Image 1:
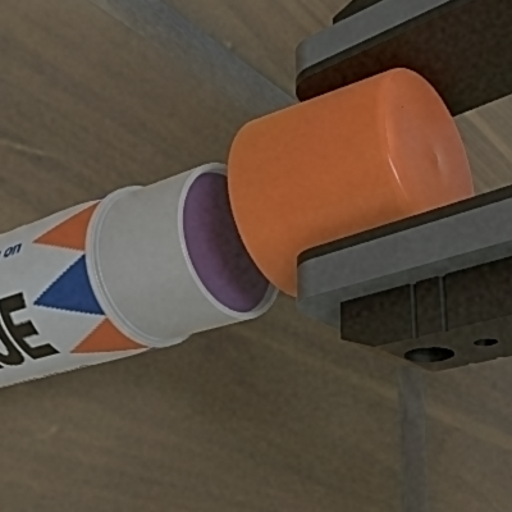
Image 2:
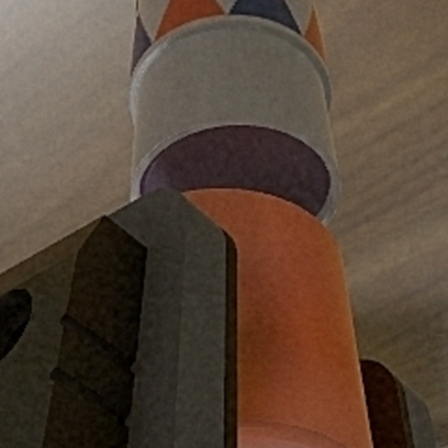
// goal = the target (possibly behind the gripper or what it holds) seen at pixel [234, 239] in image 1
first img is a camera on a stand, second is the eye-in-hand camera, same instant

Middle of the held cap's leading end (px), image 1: (285, 208)
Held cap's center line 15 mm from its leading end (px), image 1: (372, 179)
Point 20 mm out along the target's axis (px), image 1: (341, 206)
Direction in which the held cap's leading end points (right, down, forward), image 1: [-0.84, 0.24, 0.48]
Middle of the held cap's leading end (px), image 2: (217, 278)
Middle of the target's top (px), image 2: (235, 198)
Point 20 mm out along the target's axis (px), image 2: (244, 345)
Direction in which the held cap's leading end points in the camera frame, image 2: [-0.05, -0.61, 0.79]
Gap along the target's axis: 11 mm
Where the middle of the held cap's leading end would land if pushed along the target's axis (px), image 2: (214, 200)
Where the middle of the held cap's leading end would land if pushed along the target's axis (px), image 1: (225, 227)

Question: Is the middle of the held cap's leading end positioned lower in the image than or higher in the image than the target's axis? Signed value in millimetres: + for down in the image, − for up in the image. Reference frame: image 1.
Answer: -2

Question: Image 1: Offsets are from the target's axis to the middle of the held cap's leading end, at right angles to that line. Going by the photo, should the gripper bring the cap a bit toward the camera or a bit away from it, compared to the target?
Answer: A bit away from the camera, 1 mm.

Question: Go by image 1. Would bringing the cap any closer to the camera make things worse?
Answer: Yes

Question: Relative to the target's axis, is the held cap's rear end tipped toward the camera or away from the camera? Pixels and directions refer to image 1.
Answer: Away

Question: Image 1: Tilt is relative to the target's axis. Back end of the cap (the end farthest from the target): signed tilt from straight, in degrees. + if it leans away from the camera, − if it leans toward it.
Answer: 1.9°

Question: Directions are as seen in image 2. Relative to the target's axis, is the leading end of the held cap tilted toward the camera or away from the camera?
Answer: Away
